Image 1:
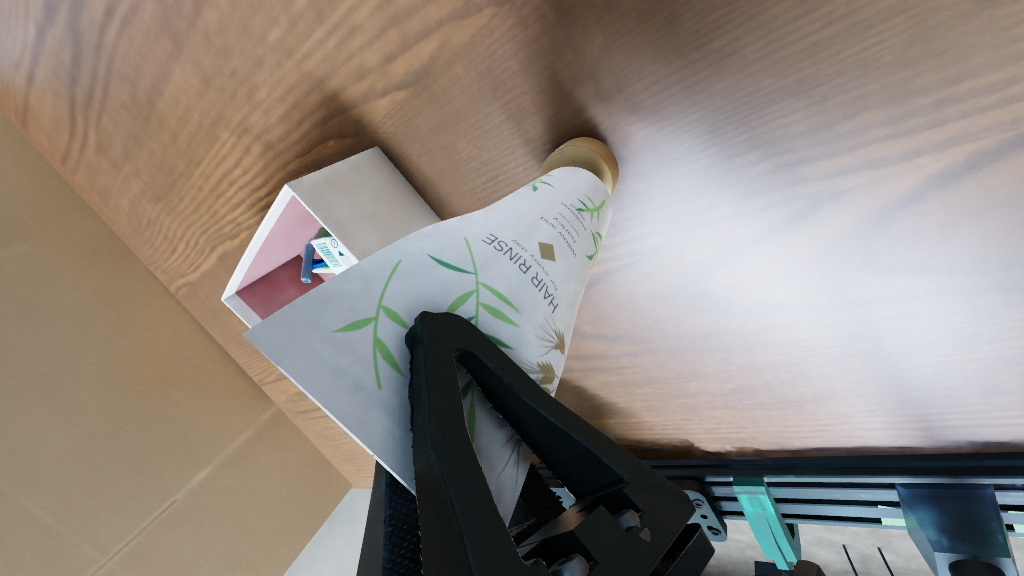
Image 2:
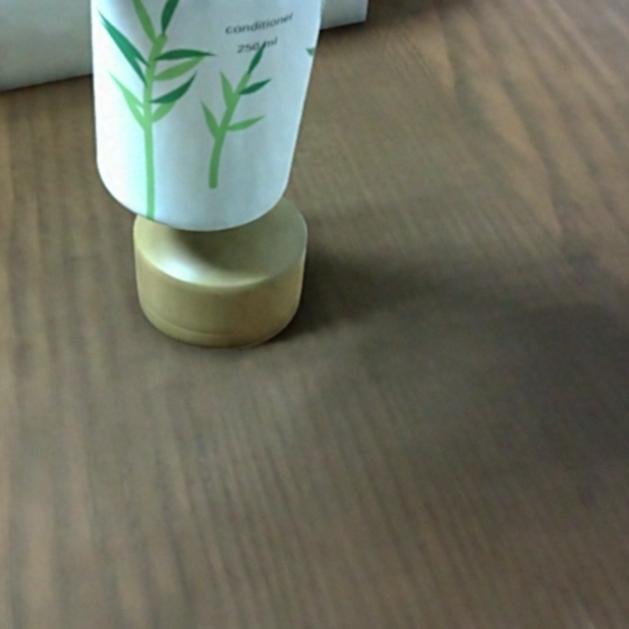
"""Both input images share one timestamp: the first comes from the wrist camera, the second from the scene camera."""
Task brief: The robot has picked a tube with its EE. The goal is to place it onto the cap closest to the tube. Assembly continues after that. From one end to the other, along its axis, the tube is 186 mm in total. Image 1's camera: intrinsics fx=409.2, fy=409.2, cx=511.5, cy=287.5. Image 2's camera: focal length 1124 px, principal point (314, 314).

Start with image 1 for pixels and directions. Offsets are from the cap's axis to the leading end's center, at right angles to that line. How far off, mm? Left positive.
-4.6 mm
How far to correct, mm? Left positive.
4.6 mm
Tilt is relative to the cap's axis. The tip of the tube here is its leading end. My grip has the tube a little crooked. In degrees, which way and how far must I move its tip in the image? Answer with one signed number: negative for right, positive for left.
-2.7°
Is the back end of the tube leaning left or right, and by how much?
Right, 2.7°
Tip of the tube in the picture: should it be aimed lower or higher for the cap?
higher
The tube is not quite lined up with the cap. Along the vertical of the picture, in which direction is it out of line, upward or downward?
Downward
